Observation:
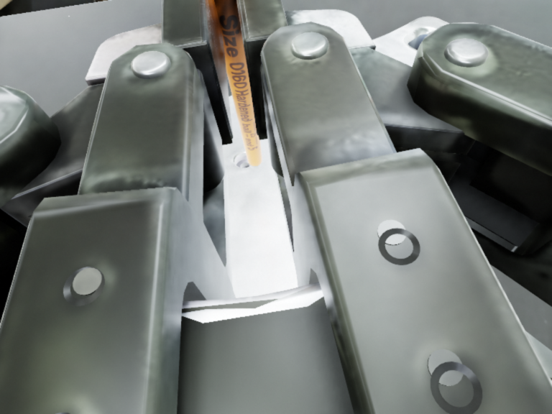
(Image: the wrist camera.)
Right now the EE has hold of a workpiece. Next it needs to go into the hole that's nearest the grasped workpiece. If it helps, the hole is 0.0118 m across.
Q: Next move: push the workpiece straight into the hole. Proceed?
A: Not yet. Tilt the workpiece's upper end 21° away from the viewer, pivoting on its bottom. Shift the workpiece 0.0063 m to the left and 0.0189 m away from the viewer. Then push it straight in.
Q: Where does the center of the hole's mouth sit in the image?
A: [243, 159]
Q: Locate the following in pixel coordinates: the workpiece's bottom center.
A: [256, 166]
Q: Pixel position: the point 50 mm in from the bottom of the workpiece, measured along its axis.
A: [249, 127]
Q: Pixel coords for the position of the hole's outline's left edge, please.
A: [234, 161]
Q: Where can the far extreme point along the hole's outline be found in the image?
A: [242, 152]
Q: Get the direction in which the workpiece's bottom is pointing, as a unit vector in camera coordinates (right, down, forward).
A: [0.00, 0.21, 0.98]
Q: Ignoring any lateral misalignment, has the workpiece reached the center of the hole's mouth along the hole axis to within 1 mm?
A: no
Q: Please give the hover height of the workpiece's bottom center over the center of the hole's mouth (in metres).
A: 0.0146 m
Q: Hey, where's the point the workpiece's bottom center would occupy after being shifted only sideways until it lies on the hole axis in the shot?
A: [240, 143]
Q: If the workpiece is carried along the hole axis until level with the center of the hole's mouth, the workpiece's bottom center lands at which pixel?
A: [258, 182]
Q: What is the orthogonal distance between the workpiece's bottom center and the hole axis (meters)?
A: 0.0200 m
